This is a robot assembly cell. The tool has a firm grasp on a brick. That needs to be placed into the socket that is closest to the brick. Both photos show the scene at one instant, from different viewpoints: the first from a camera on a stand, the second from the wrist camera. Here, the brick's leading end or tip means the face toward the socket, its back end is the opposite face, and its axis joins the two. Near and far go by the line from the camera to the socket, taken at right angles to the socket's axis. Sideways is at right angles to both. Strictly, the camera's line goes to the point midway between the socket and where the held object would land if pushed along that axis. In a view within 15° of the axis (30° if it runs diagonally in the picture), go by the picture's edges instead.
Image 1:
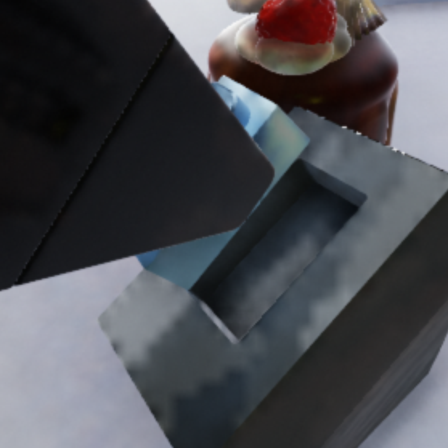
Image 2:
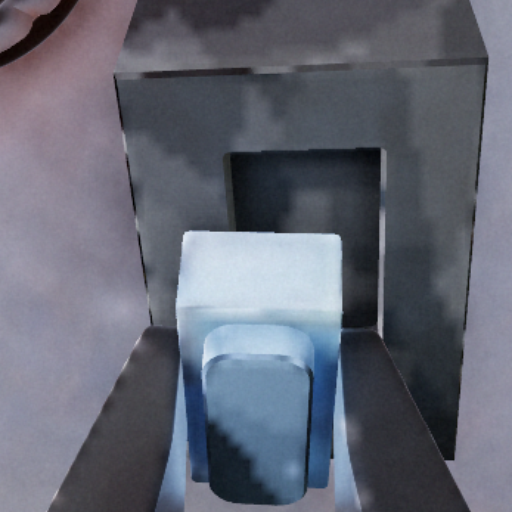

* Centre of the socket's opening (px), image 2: (307, 268)
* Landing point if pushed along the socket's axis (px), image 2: (265, 265)
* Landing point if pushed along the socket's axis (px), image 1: (255, 227)
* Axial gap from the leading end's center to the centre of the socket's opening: 12.0 mm
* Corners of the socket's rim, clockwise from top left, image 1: (298, 157), (369, 196), (235, 346), (181, 284)
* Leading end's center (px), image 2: (261, 331)
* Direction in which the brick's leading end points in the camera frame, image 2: [0.09, -0.69, 0.72]
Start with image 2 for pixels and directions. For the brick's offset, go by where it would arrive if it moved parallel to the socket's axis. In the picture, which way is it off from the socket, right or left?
left
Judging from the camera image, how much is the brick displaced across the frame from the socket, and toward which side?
5.1 mm toward the left
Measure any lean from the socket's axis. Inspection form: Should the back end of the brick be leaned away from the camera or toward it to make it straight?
The back end should be leaned 9° toward the camera.
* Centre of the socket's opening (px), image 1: (269, 243)
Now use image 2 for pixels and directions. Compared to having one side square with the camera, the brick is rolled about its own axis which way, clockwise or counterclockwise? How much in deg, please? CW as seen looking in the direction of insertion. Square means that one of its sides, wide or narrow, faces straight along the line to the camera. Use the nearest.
1° counterclockwise
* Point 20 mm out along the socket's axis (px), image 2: (308, 386)
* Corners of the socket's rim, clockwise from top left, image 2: (222, 152), (386, 147), (381, 369), (240, 369)
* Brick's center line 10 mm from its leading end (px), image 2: (258, 405)
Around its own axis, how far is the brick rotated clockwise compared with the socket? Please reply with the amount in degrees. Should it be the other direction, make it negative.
3
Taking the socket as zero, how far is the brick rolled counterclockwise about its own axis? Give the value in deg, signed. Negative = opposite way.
-3
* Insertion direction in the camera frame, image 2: [0.10, -0.57, 0.81]
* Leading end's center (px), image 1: (223, 193)
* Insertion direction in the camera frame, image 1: [0.50, 0.54, 0.68]
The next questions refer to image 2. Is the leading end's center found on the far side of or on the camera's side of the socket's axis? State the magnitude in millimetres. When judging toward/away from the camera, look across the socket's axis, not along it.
0.2 mm to the camera's side
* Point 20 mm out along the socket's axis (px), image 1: (214, 182)
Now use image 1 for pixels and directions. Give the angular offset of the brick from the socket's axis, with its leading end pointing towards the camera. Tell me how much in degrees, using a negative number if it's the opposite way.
-1
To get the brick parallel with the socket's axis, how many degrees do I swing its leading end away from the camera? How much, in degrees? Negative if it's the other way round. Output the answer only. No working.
-1
